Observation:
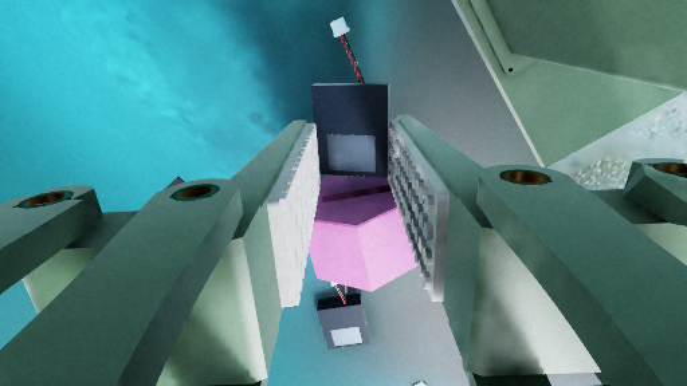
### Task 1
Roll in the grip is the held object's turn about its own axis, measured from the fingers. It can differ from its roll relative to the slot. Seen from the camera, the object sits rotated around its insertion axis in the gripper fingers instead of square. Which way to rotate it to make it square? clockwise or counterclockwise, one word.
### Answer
counterclockwise

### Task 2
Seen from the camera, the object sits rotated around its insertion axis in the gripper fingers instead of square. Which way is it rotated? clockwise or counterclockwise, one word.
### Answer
clockwise

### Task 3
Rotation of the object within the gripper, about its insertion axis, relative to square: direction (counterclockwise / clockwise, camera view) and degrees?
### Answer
clockwise, 15°

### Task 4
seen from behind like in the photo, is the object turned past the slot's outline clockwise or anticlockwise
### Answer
clockwise

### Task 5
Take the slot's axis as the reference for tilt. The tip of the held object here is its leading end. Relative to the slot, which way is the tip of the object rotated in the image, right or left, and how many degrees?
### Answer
Left, 9 degrees
